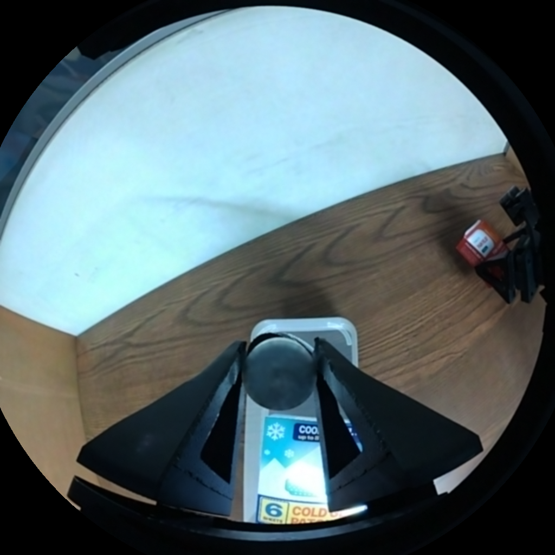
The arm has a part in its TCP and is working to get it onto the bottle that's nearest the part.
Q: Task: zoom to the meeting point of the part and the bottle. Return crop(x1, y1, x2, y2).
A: crop(230, 300, 360, 430)
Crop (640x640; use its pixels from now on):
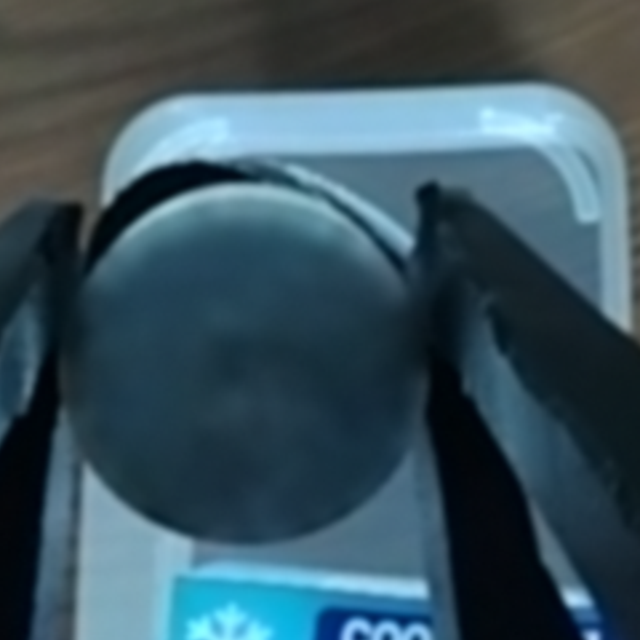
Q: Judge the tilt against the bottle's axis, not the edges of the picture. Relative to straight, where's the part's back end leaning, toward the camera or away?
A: It's leaning toward the camera.
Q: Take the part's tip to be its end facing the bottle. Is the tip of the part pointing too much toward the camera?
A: No
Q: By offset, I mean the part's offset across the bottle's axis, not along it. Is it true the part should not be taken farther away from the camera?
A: No
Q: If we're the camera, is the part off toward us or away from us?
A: toward us
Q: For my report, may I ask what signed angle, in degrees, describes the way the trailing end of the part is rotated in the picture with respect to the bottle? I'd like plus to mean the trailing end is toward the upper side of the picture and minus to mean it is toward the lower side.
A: -10°
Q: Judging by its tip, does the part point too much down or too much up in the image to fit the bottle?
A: up
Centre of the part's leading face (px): (244, 344)
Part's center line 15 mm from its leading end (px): (243, 381)
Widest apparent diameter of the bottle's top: 236 px
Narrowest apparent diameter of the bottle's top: 227 px
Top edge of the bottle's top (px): (203, 155)
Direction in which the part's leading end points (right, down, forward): [0.01, 0.23, 0.97]
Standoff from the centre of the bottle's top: 9.0 mm
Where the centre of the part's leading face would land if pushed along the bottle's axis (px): (266, 343)
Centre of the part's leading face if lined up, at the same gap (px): (160, 266)
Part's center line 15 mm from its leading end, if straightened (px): (196, 344)
